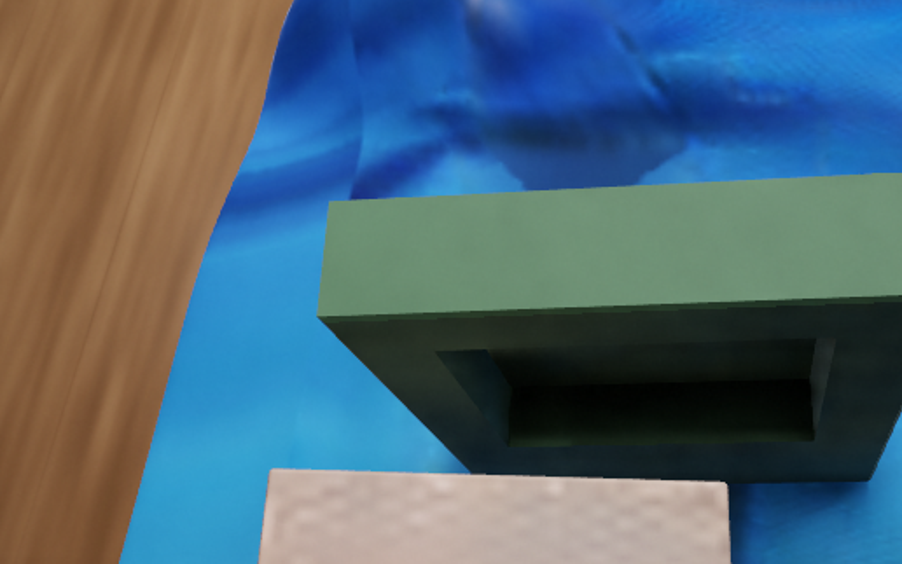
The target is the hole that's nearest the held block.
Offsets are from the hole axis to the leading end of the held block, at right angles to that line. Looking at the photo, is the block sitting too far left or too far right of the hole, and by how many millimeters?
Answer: Too far left, 23.4 mm

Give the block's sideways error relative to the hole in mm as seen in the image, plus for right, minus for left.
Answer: -23.4 mm

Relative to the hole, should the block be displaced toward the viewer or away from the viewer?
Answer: Away from the viewer

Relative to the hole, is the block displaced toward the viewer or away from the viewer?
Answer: Toward the viewer
